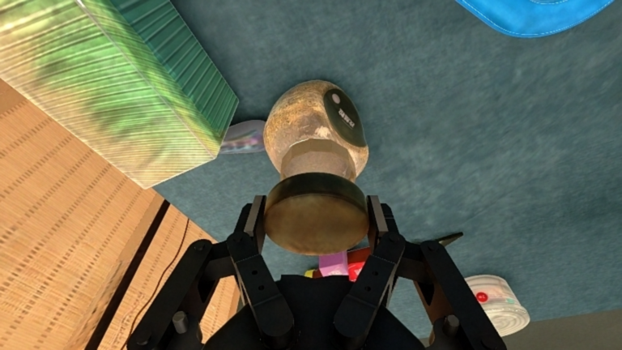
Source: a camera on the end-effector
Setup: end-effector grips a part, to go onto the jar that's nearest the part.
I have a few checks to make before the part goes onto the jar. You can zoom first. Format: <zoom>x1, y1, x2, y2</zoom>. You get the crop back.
<zoom>230, 100, 430, 300</zoom>
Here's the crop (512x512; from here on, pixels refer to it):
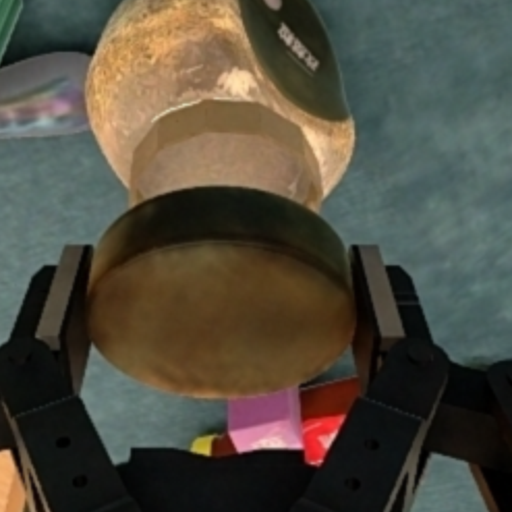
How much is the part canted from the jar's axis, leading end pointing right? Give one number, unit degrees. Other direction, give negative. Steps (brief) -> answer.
Leading end at (220, 273)
10 mm back along its center line: (220, 305)
If it were straight, that would be at (220, 303)
The difference has a component of 0.4 px left
At about 4.04 px/mm, that's 0.4 / 4.04 = 0.1 mm
Its tail end leans asin(0.1 / 10) = 1° that way, so its leading end points right
=> 1
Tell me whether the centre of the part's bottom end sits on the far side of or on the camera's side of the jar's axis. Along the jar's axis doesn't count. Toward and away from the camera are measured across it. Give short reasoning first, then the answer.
Leading end at (220, 273), jar at (224, 206)
Gap along the axis ≈ 36.4 mm
Pushed straight on, it lands at (220, 181)
Its miss has a component of 24.4 px towards the camera
Scale that way ≈ 2.53 px/mm
Offset = 24.4 / 2.53 = 9.6 mm
=> Camera's side
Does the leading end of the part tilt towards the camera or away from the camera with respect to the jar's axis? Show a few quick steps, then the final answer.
If it were straight, the part would be seen about 47° from end-on
It's seen about 51° from end-on
Its tail end leans 51 - 47 = 4° away from the camera, so its leading end points towards the camera
=> Towards
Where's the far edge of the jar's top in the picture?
(224, 272)
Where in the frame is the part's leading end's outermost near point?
(219, 182)
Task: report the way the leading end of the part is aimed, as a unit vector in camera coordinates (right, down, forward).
[0.02, -0.71, 0.71]
